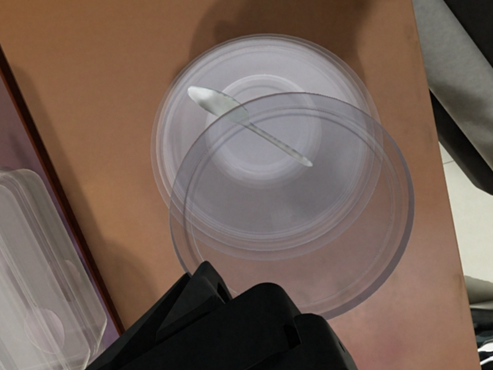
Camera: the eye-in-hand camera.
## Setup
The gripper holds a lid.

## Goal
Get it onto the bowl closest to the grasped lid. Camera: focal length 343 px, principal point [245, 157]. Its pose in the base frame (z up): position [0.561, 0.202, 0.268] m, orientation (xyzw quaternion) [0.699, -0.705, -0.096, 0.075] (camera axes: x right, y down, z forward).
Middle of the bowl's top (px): [265, 156]
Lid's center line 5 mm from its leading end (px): [293, 217]
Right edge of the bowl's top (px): [383, 132]
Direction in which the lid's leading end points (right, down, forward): [-0.05, -0.21, 0.98]
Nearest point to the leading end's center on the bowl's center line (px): [266, 160]
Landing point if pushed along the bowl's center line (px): [290, 208]

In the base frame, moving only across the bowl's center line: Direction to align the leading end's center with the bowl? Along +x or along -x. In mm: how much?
+x, 27.7 mm

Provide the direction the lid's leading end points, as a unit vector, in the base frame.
[-0.03, 0.08, -1.00]

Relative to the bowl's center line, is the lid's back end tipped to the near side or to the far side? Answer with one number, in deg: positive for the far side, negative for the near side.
-1

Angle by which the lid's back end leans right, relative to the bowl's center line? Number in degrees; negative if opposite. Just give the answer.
5

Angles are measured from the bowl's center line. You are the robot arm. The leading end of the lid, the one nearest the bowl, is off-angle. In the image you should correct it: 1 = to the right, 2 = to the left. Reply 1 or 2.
1

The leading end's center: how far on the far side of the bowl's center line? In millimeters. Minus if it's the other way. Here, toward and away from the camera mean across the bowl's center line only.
29.6

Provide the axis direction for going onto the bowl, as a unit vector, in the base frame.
[0.00, 0.00, -1.00]
